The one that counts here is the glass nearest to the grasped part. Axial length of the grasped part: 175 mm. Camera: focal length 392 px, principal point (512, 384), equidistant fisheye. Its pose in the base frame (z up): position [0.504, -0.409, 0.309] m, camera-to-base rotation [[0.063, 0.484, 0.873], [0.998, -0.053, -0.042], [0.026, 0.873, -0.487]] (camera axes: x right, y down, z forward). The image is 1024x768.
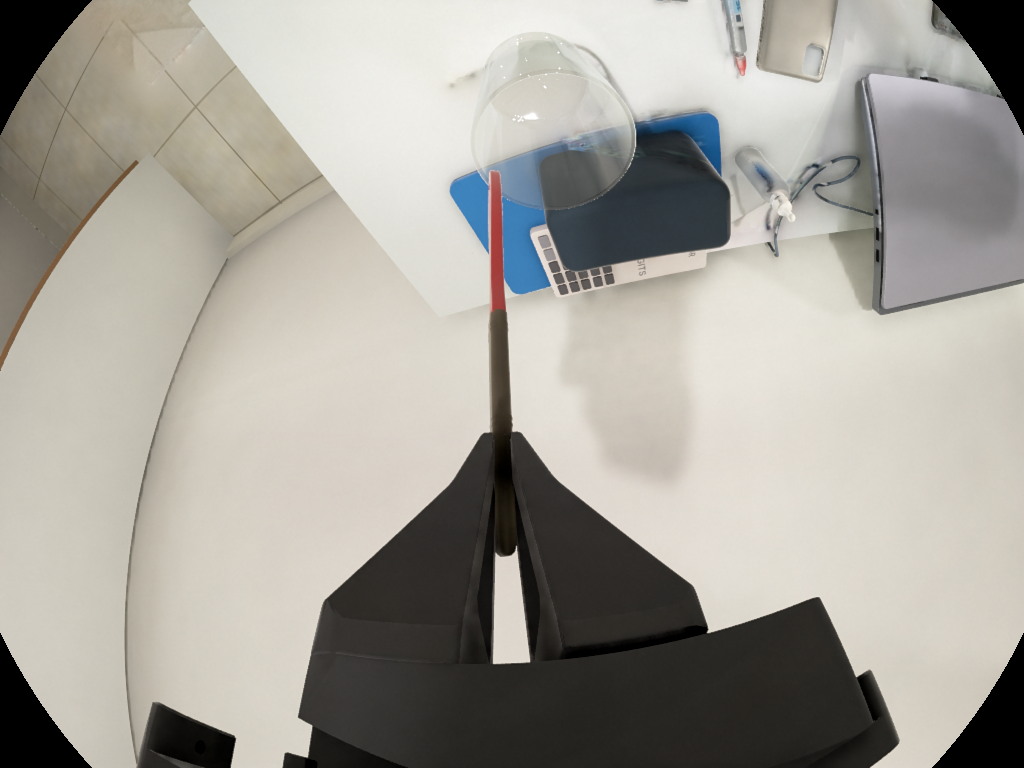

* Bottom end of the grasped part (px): (494, 172)
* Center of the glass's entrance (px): (554, 146)
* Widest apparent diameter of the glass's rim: 157 px
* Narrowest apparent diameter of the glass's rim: 133 px
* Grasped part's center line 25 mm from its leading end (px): (494, 199)
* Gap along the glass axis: 1 mm
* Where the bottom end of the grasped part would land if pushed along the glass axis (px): (494, 171)
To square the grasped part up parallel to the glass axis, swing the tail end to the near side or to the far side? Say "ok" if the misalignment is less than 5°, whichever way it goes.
ok
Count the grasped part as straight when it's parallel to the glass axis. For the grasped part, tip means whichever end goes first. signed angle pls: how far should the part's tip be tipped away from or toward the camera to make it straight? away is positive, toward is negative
+2°
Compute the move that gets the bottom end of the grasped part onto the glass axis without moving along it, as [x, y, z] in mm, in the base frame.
[-13.2, 31.1, 0.0]
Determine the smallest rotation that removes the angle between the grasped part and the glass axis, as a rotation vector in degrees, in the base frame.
[1, -2, 0]
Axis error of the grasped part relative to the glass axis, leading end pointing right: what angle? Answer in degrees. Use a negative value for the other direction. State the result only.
-1
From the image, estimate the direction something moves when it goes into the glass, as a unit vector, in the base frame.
[0.00, 0.00, -1.00]
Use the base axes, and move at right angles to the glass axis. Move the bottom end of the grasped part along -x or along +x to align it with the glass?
-x
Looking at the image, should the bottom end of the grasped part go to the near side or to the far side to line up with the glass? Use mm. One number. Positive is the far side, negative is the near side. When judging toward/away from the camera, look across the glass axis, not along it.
-12
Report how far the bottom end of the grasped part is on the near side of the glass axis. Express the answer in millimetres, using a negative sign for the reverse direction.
-12
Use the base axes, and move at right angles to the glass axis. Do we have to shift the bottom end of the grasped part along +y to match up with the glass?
Yes
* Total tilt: 2°
